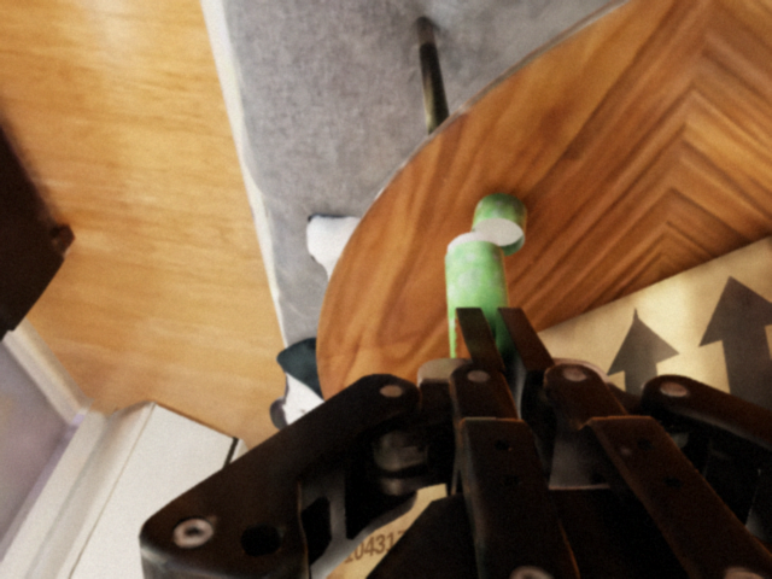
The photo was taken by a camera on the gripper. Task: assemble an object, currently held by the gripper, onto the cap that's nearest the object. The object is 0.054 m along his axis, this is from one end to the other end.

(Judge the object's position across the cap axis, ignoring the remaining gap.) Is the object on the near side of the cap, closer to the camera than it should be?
Yes
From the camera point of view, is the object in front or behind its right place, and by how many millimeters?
In front, 10.2 mm
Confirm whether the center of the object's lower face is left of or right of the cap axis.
left
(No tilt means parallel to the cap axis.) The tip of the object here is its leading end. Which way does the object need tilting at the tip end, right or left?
Right
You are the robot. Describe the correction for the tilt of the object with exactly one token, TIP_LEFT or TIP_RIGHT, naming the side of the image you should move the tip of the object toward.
TIP_RIGHT
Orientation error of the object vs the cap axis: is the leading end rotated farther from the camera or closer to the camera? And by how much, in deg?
closer, 10°
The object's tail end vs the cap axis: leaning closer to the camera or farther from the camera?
farther
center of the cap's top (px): [498, 228]
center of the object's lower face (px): [472, 245]
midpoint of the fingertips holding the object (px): [483, 337]
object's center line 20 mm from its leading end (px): [478, 300]
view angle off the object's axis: 55°
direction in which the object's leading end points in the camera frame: [-0.01, -0.86, 0.51]
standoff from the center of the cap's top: 0.0201 m
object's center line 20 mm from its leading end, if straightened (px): [464, 293]
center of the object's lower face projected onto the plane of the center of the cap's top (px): [480, 203]
